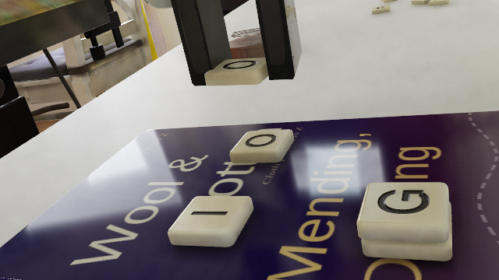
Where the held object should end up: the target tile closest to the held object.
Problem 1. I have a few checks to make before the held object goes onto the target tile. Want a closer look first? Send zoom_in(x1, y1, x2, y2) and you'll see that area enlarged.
zoom_in(180, 40, 330, 190)
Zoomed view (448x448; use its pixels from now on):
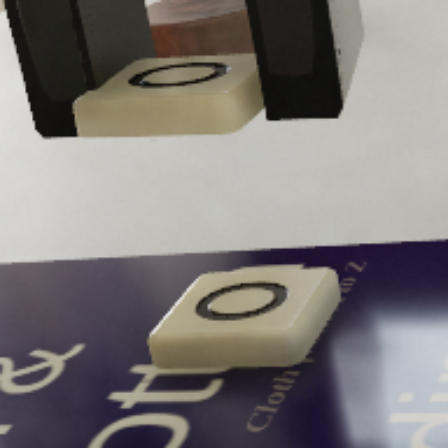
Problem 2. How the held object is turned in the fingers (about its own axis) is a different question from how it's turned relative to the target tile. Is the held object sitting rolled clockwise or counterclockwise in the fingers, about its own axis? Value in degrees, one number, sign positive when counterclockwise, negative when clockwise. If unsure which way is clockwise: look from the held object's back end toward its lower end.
-5
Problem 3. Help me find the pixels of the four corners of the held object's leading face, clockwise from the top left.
(72, 139), (140, 92), (290, 86), (236, 135)
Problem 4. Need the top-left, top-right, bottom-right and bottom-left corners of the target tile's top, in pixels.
(198, 270), (339, 263), (293, 333), (140, 338)
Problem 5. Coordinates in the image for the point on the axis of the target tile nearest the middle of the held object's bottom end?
(199, 103)
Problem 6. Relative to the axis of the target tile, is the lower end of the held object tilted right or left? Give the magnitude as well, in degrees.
4° left
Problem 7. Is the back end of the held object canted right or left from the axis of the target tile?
Right
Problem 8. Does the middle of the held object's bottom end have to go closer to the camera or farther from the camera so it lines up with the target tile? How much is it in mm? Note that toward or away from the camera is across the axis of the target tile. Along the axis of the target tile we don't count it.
2.6 mm farther
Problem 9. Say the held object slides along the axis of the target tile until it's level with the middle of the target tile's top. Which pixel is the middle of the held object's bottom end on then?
(229, 311)
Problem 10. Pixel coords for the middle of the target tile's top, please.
(242, 300)
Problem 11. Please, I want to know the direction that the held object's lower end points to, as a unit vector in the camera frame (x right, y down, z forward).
[0.13, 0.92, 0.37]
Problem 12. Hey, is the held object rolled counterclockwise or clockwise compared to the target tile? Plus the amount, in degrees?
0°
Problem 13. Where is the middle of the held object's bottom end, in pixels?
(185, 112)
